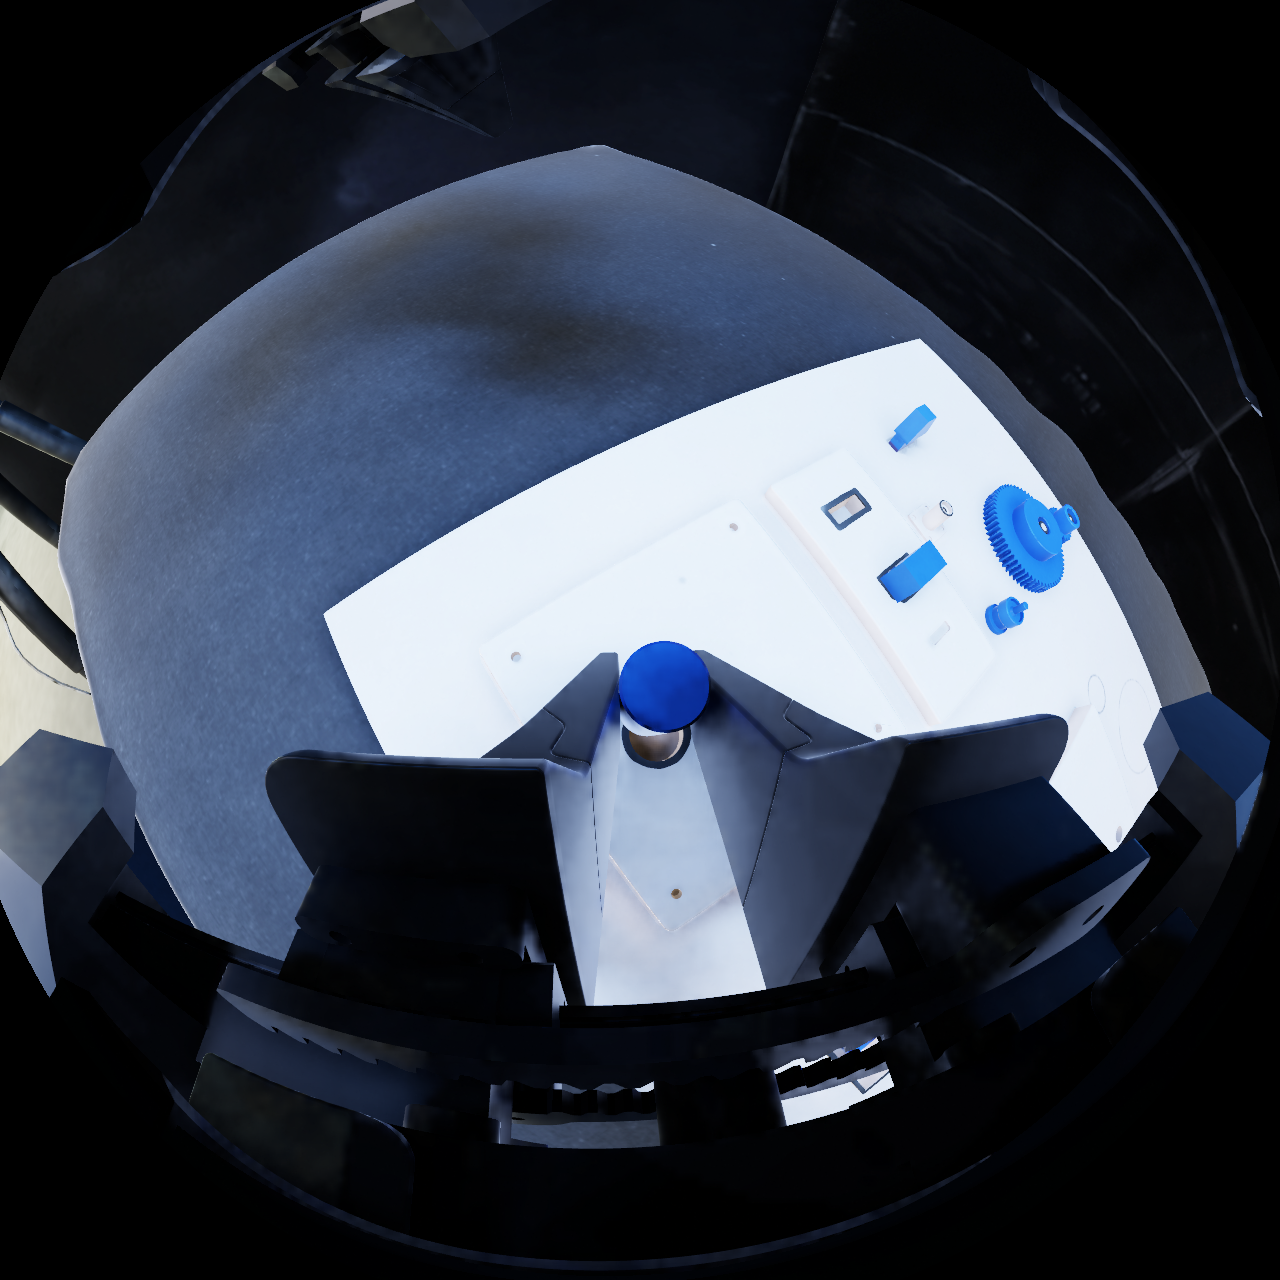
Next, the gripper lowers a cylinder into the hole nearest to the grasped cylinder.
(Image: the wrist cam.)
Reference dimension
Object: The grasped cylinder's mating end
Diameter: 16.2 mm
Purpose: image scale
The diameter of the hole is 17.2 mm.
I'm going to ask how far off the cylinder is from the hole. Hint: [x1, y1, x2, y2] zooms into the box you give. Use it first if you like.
[540, 620, 720, 800]
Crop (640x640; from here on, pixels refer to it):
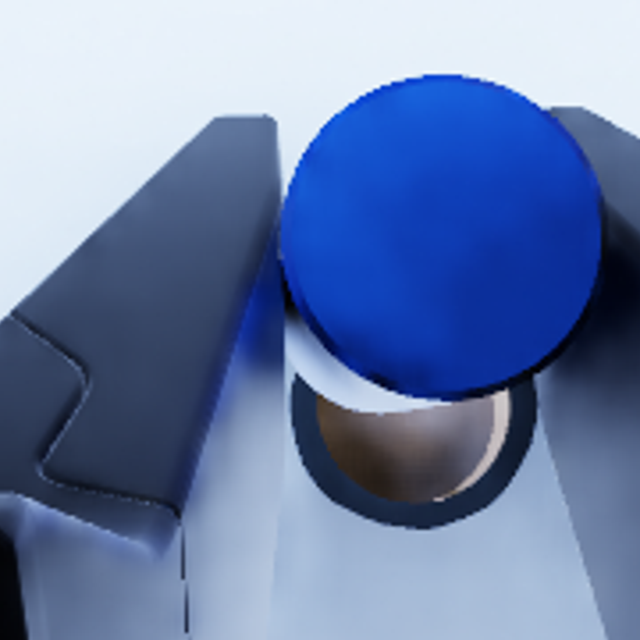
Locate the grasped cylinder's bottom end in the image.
(380, 309)
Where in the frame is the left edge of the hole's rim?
(316, 405)
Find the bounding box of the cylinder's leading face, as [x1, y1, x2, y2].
[276, 207, 483, 412]
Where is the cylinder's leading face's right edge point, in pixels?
(483, 309)
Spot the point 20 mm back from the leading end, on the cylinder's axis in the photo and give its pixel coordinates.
(399, 286)
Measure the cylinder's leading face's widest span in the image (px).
208
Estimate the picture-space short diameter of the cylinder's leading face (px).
205
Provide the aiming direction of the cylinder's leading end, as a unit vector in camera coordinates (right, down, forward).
[-0.05, 0.21, 0.98]
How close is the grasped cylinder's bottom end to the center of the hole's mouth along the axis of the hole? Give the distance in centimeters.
Unclear when looking along the axis: probably 0.80 to 2.40 cm. A side view would help.
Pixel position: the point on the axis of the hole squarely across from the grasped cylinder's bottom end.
(445, 387)
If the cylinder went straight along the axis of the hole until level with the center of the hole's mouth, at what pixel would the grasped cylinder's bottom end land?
(357, 336)
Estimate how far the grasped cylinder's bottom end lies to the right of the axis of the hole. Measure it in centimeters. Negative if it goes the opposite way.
-0.50
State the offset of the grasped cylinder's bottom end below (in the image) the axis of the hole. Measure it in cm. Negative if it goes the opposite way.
-0.61
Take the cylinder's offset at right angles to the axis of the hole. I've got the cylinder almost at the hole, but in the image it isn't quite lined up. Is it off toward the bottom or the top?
top
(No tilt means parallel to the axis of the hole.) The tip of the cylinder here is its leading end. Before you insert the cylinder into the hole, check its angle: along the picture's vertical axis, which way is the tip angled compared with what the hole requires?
Up
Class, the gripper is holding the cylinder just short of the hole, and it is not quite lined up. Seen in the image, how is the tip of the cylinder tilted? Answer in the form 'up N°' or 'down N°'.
up 4°
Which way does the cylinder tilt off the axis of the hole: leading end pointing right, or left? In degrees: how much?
3° right
